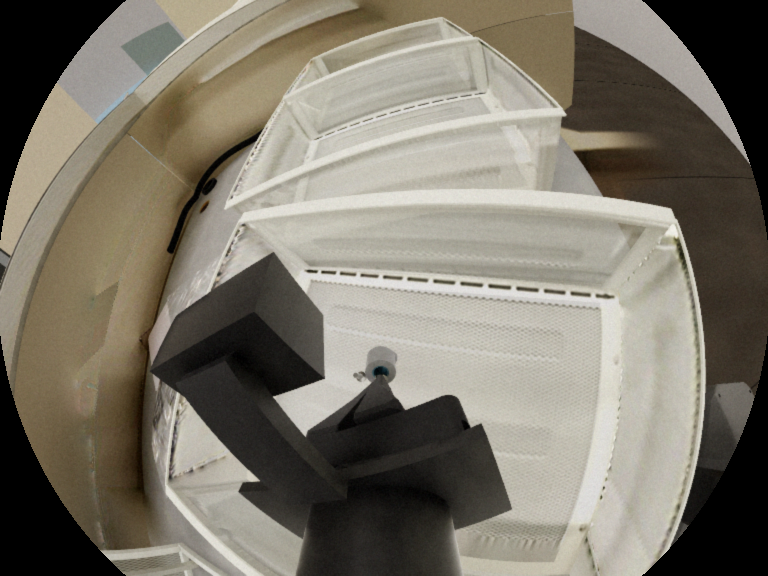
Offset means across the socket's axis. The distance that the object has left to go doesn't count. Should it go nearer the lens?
Yes
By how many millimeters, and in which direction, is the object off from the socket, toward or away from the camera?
2.7 mm away from the camera
